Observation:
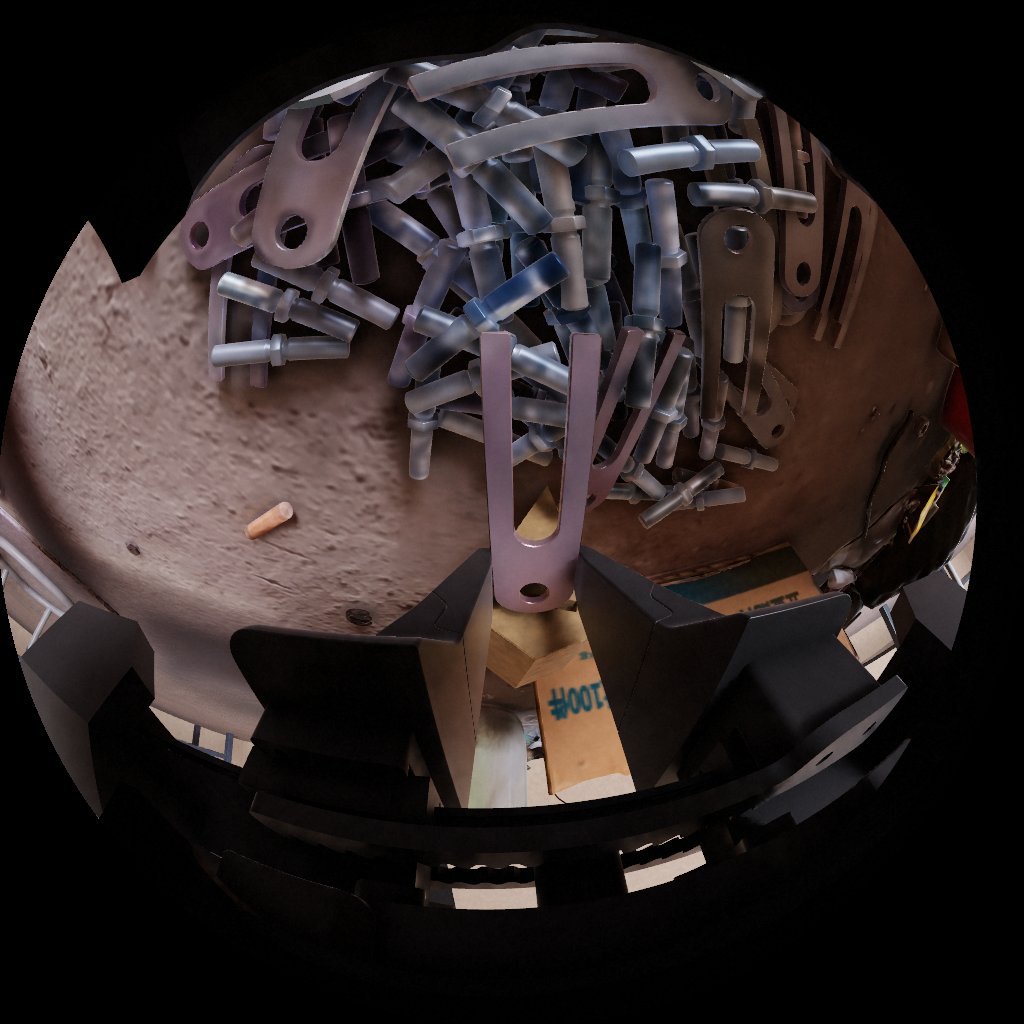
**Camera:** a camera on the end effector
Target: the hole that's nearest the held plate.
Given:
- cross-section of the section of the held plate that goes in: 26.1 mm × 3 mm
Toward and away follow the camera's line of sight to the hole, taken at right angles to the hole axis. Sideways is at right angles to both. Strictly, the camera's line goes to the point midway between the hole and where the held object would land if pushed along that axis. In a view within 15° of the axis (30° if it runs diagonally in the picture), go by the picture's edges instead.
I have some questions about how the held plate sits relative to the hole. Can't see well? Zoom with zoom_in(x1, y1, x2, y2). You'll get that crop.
zoom_in(410, 270, 860, 720)
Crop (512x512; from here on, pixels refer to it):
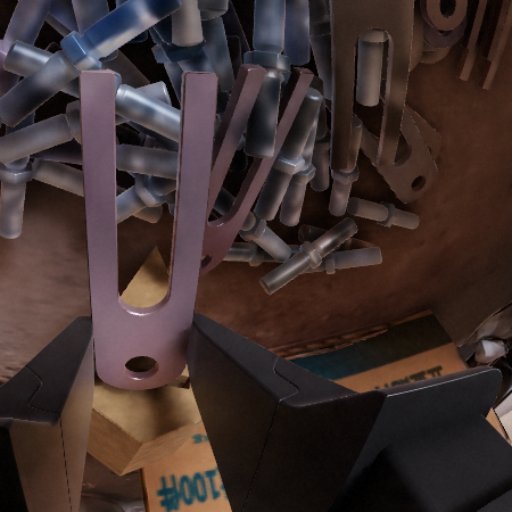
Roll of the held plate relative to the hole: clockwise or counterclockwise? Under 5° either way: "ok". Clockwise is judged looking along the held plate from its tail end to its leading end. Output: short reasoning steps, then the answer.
Across its leading end, its midline runs from [117, 387] to [161, 385]
Matched to the hole, that would run from [117, 385] to [161, 387]
So it's rolled about 7° counterclockwise
Answer: Counterclockwise
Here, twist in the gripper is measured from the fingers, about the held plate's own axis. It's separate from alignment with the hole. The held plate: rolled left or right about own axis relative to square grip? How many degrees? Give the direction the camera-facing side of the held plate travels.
Left, 1°
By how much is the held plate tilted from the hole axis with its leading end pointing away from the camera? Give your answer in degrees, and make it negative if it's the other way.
-7
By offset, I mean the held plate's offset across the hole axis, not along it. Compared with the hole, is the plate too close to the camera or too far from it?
Too close
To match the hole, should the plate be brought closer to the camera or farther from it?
Farther
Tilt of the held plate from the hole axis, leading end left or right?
Right
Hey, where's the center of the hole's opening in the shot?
[148, 376]
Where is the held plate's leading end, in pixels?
[139, 386]
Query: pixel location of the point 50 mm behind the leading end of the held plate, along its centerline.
[145, 240]
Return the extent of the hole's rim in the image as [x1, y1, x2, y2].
[104, 362, 189, 389]
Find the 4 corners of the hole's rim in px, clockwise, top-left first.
[105, 362], [189, 376], [189, 389], [104, 375]
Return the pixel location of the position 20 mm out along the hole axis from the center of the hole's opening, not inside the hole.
[164, 341]
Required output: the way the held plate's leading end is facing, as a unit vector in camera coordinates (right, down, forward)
[0.01, 0.83, 0.56]
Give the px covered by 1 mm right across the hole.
3.1
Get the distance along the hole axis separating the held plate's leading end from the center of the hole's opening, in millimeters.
3.6 mm
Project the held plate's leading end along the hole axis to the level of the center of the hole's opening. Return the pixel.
[137, 392]
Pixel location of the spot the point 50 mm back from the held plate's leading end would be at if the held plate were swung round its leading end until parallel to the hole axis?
[191, 273]
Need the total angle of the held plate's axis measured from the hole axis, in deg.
16°
